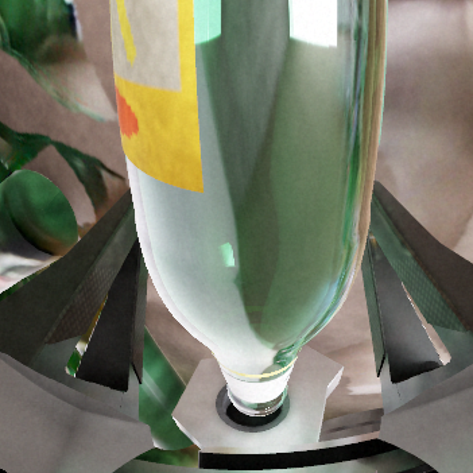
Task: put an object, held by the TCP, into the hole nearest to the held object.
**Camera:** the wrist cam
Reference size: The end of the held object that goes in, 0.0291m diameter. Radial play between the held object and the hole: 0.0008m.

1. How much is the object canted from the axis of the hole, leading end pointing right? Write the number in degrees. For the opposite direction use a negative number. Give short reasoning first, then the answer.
Leading end at [257, 397]
50 mm back along its center line: [256, 356]
If it were straight, that would be at [256, 355]
The difference has a component of 0.0 px left
At about 2.38 px/mm, that's 0.0 / 2.38 = 0.0 mm
Its back end leans asin(0.0 / 50) = 0° that way
Answer: 0

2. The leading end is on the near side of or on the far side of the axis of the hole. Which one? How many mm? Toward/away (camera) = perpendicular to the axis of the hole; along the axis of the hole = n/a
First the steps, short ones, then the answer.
Leading end at [257, 397], hole at [252, 403]
Gap along the axis ≈ 0.7 mm
Pushed straight in, it lands at [257, 397]
Its miss has a component of 5.4 px to the far side
Scale that way ≈ 1.49 px/mm
Offset = 5.4 / 1.49 = 3.6 mm
Answer: Far side, 3.6 mm

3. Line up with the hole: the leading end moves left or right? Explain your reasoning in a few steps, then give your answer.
Leading end at [257, 397], hole at [252, 403]
Gap along the axis ≈ 0.7 mm
Pushed straight in, it lands at [257, 397]
Its miss has a component of 5.2 px right
Scale that way ≈ 1.96 px/mm
Offset = 5.2 / 1.96 = 2.7 mm
Answer: Left

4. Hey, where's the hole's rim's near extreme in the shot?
[253, 426]

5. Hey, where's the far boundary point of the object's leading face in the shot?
[256, 378]

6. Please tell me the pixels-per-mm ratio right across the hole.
2.0

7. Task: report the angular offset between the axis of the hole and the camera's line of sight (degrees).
23 deg
